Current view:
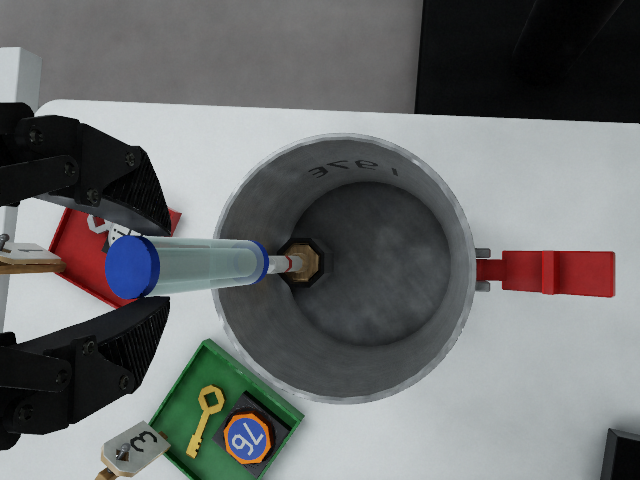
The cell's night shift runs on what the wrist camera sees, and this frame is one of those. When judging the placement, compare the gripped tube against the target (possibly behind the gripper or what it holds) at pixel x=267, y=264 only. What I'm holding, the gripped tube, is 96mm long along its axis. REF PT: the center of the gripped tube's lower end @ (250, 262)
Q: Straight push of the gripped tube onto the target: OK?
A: No. Swing the gripped tube's tail end 11.3 degrees toward the viewer, pivoting on its leading end. Move the gripped tube 2.1 mm toward the bottom of the picture and 5.9 mm toward the viewer. Then guide it straight on.
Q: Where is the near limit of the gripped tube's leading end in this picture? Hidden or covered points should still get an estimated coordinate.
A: (269, 261)
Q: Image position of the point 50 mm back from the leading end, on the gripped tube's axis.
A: (197, 264)
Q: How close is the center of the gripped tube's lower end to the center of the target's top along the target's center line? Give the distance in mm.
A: 14.2 mm
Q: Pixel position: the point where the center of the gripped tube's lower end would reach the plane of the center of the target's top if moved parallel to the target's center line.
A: (258, 261)
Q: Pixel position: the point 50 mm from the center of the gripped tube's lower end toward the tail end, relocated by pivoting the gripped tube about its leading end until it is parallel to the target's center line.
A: (213, 263)
